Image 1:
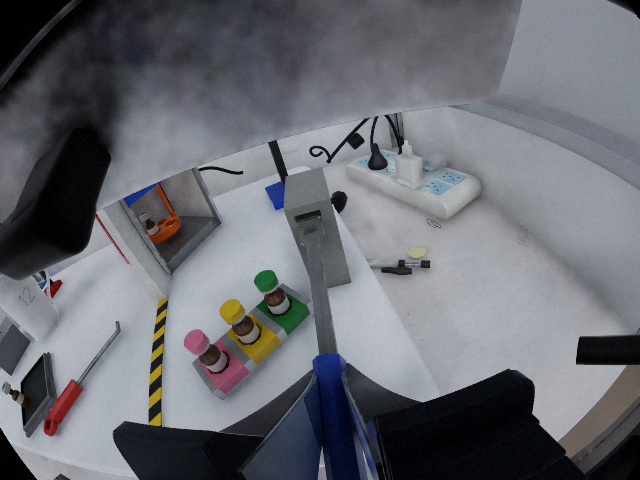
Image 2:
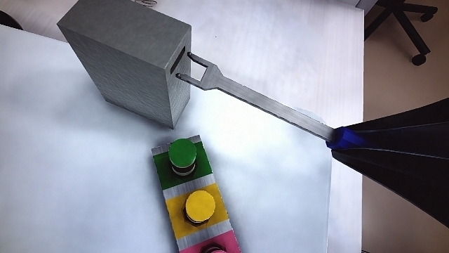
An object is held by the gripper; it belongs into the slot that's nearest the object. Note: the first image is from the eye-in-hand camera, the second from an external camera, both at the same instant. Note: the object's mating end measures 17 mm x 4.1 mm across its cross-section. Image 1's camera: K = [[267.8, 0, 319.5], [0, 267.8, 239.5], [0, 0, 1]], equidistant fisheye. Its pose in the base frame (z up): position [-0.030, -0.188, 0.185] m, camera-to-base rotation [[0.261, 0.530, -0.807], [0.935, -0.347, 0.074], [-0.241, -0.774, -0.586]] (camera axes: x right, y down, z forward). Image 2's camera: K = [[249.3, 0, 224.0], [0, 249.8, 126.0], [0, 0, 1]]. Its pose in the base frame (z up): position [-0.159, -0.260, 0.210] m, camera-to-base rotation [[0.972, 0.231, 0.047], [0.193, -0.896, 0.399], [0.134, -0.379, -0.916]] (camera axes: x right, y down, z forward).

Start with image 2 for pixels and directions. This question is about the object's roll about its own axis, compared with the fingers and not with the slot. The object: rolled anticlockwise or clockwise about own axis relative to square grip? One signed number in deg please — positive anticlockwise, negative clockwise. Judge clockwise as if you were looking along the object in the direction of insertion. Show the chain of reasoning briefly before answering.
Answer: Across its leading end, its midline runs from [175, 76] to [188, 51]
Square in the fingers, that would run from [175, 74] to [187, 53]
So it's rolled about 11° anticlockwise
Final answer: +11
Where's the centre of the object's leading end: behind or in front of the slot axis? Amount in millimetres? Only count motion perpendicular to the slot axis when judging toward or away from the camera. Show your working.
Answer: Image 2: leading end at [181, 63], slot at [178, 60]
Image 1: leading end at [309, 220], slot at [307, 216]
Let g be the gap along the axis, d the offset away from image 2's camera, and s the offset downward in image 2
s ≈ 1.0 mm
In image 2 it looks 2.5 mm out along the axis: 0.96 g + 0.29 d = 2.5
In image 1 it looks 0.7 mm across the axis (right is positive): 0.7 d - 0.72 s = 0.7
Solving: g = 2.0 mm, d = 2.0 mm
Final answer: Behind, 2.0 mm
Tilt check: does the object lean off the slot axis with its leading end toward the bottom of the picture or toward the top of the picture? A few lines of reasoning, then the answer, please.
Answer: Leading end at [181, 63]
50 mm back along its center line: [261, 101]
If it were straight, that would be at [263, 98]
The difference has a component of 4.2 px toward the bottom of the picture
At about 1.79 px/mm, that's 4.2 / 1.79 = 2.3 mm
Its back end leans asin(2.3 / 50) = 3° that way, so its leading end points toward the top of the picture
Final answer: Up
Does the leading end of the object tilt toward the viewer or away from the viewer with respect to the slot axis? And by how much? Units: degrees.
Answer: Toward, 5 degrees
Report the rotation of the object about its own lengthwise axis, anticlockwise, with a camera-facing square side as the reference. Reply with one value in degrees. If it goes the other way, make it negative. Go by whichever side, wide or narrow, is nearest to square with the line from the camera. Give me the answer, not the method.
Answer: -23
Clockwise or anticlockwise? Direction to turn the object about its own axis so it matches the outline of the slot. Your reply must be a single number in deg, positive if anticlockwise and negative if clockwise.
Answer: -9
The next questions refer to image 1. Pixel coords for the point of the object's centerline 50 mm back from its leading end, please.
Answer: [317, 277]
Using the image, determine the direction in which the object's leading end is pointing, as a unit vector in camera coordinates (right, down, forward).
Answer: [-0.11, -0.65, 0.75]
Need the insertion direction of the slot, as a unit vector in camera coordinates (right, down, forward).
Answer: [-0.09, -0.58, 0.81]
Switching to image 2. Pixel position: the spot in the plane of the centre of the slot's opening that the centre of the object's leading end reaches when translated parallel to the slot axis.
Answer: [178, 62]
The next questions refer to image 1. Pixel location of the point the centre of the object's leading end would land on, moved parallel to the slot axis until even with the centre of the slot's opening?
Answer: [309, 219]
